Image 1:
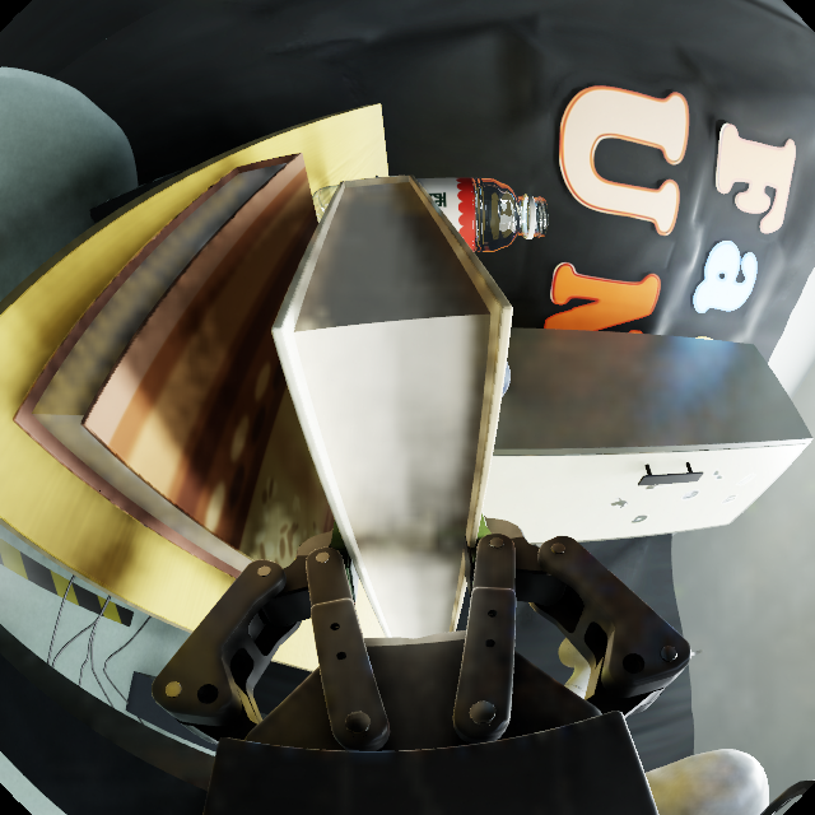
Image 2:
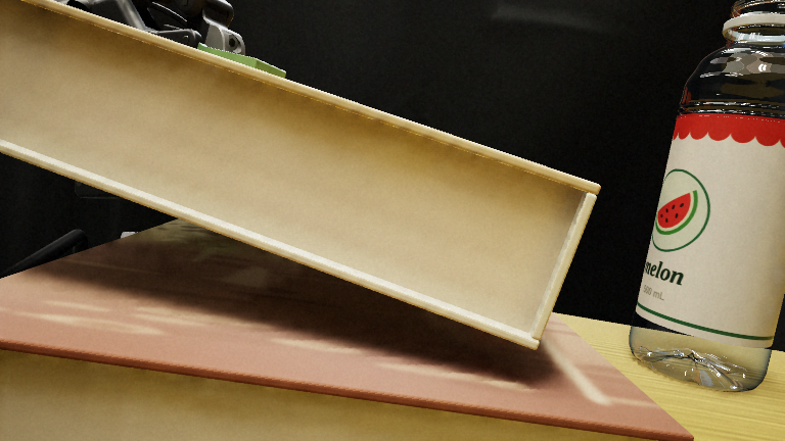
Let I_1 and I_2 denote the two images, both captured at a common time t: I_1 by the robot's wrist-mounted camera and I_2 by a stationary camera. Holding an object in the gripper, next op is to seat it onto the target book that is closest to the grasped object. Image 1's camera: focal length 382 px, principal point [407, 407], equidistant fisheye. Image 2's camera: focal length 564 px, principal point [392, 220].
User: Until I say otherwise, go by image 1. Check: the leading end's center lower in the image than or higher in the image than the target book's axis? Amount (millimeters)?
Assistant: lower, 2.4 mm
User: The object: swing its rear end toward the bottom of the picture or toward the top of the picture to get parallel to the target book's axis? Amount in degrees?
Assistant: down, 6°
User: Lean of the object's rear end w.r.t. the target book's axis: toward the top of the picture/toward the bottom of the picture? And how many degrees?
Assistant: up, 6°
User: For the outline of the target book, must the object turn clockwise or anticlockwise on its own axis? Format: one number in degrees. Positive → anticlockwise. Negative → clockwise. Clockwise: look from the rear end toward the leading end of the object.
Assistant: 10
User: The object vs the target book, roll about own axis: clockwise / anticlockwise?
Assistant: clockwise
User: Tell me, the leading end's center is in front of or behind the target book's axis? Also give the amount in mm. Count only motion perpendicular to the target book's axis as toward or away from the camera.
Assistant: in front, 12.0 mm
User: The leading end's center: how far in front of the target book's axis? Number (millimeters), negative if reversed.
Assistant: 12.0
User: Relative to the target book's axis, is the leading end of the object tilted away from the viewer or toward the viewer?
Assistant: toward
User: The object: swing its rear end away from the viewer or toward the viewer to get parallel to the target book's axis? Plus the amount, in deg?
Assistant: toward, 7°
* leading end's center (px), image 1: [362, 445]
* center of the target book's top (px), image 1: [323, 439]
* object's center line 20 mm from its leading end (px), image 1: [400, 441]
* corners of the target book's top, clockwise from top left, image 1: [302, 151], [376, 441], [354, 618], [82, 424]
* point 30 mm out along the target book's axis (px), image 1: [374, 440]
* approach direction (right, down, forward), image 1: [-0.99, 0.00, 0.11]
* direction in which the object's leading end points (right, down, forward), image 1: [-0.99, 0.10, -0.03]
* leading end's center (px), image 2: [329, 196]
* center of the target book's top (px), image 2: [338, 258]
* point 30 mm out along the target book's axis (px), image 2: [348, 192]
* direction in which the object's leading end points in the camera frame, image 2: [-0.32, 0.94, 0.15]
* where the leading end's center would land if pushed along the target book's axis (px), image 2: [321, 252]
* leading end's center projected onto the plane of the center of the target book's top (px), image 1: [316, 443]
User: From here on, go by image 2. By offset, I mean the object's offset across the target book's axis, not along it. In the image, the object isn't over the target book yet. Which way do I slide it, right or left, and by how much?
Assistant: Right, 8.0 mm
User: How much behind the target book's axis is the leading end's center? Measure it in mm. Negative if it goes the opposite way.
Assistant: 9.2
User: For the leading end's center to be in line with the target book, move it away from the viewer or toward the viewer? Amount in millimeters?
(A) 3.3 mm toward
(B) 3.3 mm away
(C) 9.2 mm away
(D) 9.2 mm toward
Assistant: D
